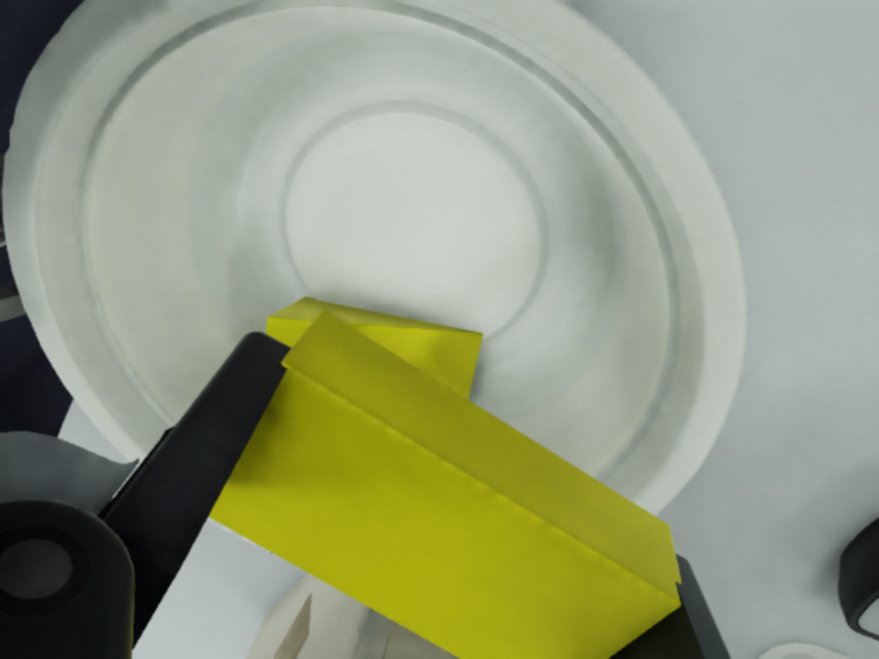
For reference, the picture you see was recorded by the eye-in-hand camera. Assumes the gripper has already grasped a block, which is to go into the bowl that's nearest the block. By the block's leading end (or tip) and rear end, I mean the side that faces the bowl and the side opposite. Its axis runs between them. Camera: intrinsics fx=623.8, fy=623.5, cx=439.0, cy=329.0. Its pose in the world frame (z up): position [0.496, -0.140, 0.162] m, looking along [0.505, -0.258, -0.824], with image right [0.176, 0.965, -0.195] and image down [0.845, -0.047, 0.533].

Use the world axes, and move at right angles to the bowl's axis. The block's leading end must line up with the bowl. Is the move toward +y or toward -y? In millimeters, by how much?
28.9 mm -y
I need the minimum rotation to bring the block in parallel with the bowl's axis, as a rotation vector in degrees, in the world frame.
[2, 5, 0]
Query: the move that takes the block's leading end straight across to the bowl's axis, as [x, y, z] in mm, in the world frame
[0.2, -28.9, 0.0]
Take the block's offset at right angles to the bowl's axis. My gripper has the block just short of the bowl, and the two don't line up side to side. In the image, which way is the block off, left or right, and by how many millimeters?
Right, 25.0 mm
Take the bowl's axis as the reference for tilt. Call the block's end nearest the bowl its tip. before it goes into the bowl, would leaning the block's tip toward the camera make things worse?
no
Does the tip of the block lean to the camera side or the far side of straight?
It leans to the far side, by 5°.
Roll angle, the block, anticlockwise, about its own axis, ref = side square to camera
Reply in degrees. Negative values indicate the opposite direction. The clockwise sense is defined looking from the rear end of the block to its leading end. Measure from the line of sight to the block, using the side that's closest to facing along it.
-22
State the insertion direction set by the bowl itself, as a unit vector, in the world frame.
[0.00, 0.00, -1.00]
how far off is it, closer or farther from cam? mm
closer, 14.5 mm
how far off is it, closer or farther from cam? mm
closer, 14.5 mm
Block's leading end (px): (448, 482)
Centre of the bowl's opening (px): (346, 358)
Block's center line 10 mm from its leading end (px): (437, 531)
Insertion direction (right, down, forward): [0.19, -0.53, 0.82]
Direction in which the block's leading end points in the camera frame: [0.17, -0.46, 0.87]
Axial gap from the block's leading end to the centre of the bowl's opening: 35.3 mm
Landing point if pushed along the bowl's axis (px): (480, 352)
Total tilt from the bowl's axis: 5°
